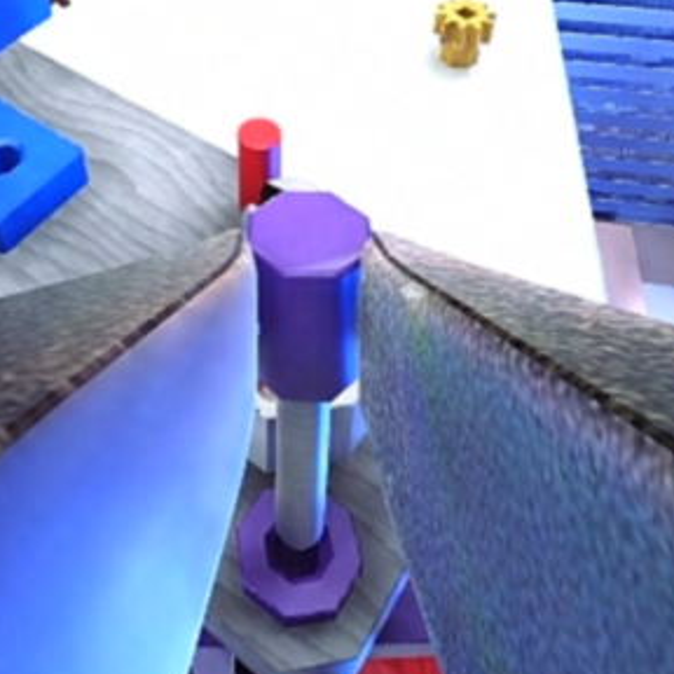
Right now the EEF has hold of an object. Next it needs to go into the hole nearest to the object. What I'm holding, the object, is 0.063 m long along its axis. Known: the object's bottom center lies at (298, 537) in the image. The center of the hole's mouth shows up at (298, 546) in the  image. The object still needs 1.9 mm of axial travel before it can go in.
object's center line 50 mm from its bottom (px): (306, 309)
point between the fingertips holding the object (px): (306, 263)
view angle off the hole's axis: 21°
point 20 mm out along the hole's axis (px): (302, 485)
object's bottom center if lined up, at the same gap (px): (299, 541)
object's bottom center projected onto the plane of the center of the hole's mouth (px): (298, 542)
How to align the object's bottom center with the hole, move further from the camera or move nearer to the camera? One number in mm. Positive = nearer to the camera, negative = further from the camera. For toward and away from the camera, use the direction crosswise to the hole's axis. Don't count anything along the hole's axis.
0.5
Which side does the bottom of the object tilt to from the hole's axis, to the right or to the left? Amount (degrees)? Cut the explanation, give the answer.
right, 1°
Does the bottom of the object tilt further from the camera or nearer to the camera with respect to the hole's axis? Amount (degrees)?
nearer, 7°
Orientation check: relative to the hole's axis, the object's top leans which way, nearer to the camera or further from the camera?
further
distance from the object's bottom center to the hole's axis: 0.6 mm
